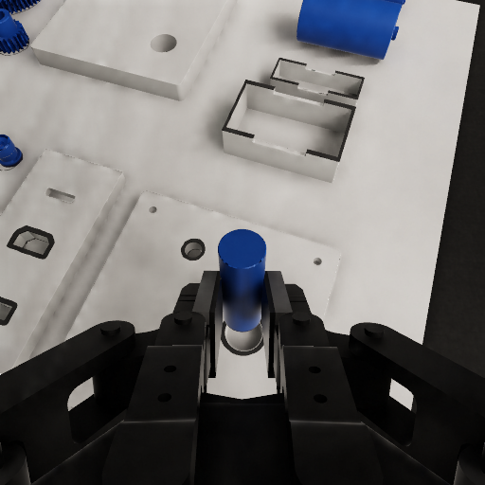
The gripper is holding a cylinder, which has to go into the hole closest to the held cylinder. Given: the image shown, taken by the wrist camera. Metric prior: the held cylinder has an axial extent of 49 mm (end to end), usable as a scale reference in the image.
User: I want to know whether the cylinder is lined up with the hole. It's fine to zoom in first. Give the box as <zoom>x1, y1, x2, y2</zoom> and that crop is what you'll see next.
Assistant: <zoom>130, 220, 310, 400</zoom>
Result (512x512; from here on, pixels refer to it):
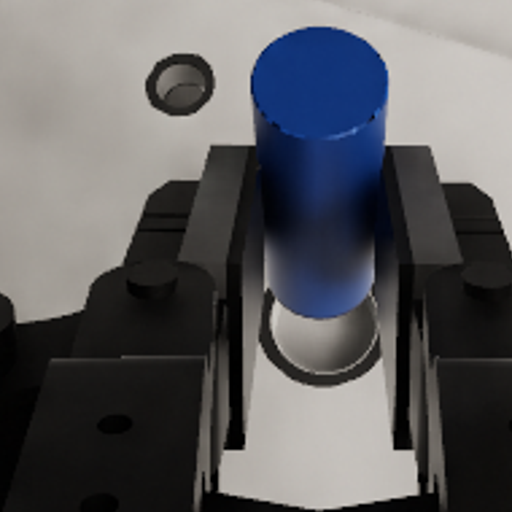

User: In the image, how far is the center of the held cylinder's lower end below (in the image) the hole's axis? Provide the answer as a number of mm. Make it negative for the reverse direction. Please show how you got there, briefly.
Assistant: Bottom at [320, 270], hole at [324, 320]
Gap along the axis ≈ 20.8 mm
Pushed straight in, it lands at [322, 306]
Its miss has a component of 13.6 px up in the image
Scale that way ≈ 6.09 px/mm
Offset = 13.6 / 6.09 = 2.2 mm
Answer: -2.2

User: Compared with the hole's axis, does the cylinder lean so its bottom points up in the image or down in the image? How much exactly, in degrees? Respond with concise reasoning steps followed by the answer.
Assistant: Bottom at [320, 270]
30 mm back along its center line: [320, 165]
If it were straight, that would be at [316, 203]
The difference has a component of 39.0 px up in the image
At about 7.46 px/mm, that's 39.0 / 7.46 = 5.2 mm
Its rear end leans asin(5.2 / 30) = 10° that way, so its bottom points down in the image
Answer: 10 degrees down
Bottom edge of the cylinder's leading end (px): [320, 321]
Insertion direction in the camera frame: [0.01, 0.43, 0.90]
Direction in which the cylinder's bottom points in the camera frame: [0.00, 0.58, 0.81]
